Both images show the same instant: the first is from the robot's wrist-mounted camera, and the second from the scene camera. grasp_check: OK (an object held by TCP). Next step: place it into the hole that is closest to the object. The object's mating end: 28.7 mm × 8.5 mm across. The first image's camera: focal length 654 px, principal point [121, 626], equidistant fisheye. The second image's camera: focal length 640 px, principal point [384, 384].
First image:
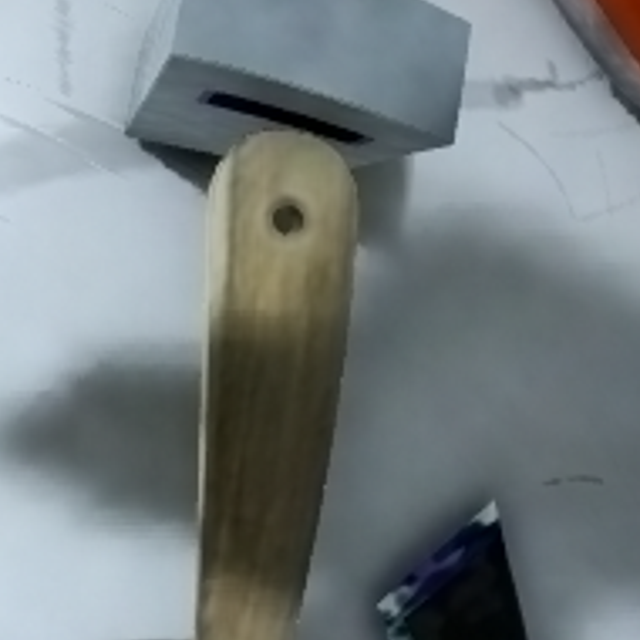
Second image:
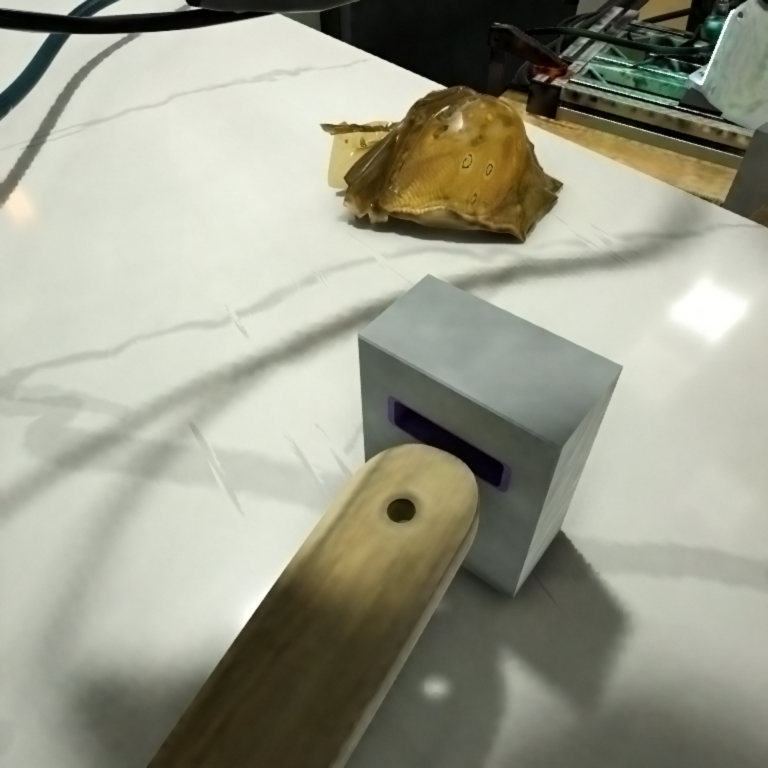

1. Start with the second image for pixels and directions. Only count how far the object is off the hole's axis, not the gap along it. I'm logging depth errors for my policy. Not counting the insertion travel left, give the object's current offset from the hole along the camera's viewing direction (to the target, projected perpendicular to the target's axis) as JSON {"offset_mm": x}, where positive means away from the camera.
{"offset_mm": 1.7}
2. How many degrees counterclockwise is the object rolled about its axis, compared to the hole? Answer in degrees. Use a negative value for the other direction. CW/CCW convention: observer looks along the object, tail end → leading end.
5
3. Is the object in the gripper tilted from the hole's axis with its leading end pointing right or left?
left
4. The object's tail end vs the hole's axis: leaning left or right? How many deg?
right, 8 degrees
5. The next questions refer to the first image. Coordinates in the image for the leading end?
[286, 133]
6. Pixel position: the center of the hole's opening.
[286, 117]
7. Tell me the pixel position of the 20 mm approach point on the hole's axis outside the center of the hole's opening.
[268, 211]
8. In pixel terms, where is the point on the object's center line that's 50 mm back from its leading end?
[272, 374]
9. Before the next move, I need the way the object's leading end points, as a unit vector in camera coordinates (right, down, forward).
[0.02, -0.85, -0.52]
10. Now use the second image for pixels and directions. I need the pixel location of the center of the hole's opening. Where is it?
[445, 443]
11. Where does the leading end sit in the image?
[443, 459]
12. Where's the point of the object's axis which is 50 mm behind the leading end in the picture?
[318, 655]
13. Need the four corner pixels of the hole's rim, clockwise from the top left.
[394, 399], [504, 464], [499, 489], [394, 424]
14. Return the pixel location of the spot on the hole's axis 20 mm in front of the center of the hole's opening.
[391, 503]
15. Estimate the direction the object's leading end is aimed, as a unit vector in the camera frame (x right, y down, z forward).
[0.51, -0.65, 0.57]
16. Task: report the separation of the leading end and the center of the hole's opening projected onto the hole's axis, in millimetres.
2.5 mm
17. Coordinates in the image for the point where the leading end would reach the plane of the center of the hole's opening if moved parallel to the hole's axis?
[449, 451]
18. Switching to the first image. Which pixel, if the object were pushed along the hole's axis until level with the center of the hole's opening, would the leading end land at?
[288, 121]
